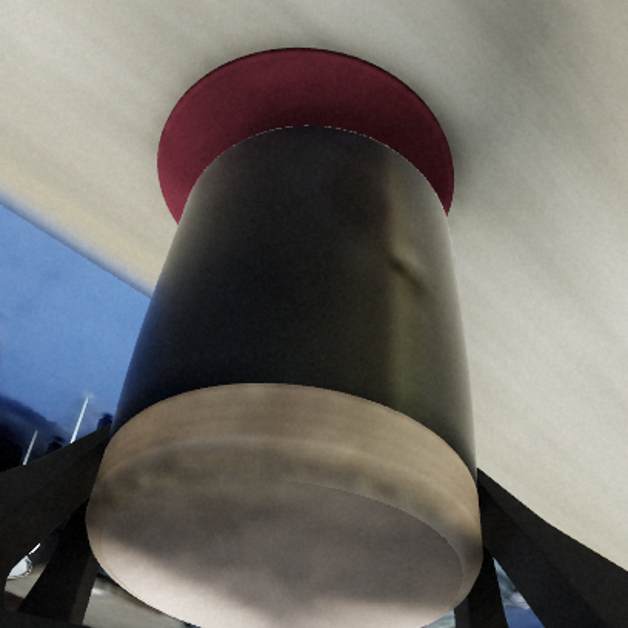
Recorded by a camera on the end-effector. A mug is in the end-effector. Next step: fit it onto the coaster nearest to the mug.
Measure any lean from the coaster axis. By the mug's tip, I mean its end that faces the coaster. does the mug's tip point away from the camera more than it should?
yes

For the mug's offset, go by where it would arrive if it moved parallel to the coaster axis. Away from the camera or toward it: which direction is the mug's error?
Away from the camera.

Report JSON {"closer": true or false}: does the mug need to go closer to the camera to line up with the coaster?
{"closer": true}

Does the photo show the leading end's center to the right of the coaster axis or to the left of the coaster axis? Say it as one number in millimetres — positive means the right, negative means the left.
5.2
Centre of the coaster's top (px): [305, 185]
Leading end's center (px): [315, 246]
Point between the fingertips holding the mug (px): [291, 471]
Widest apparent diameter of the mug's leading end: 267 px
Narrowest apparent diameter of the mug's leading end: 218 px
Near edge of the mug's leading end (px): [330, 124]
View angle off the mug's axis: 37 degrees
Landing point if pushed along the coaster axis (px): [320, 201]
